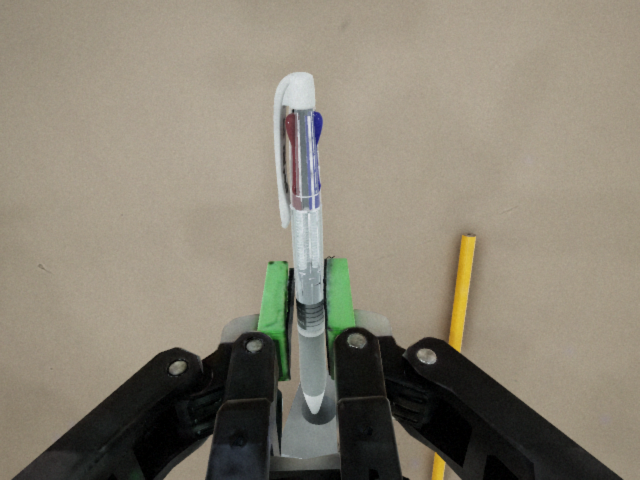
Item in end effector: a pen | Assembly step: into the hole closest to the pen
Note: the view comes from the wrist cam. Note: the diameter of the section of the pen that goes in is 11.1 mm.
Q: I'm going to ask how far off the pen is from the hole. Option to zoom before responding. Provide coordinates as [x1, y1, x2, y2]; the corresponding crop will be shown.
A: [250, 340, 370, 460]
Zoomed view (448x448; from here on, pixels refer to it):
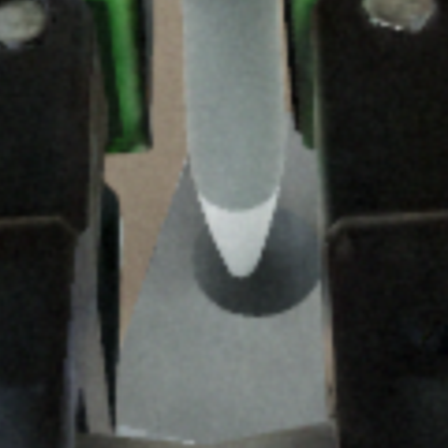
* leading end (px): (241, 265)
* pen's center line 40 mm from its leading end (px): (231, 25)
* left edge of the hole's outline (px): (191, 259)
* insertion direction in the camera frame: [0.00, 0.85, 0.52]
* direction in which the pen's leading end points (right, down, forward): [0.02, 0.85, 0.52]
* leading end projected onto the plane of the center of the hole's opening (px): (241, 271)

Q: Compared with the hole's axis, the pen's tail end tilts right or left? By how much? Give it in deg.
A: left, 1 deg

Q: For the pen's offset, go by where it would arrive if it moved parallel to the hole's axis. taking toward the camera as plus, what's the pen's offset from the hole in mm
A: +2 mm
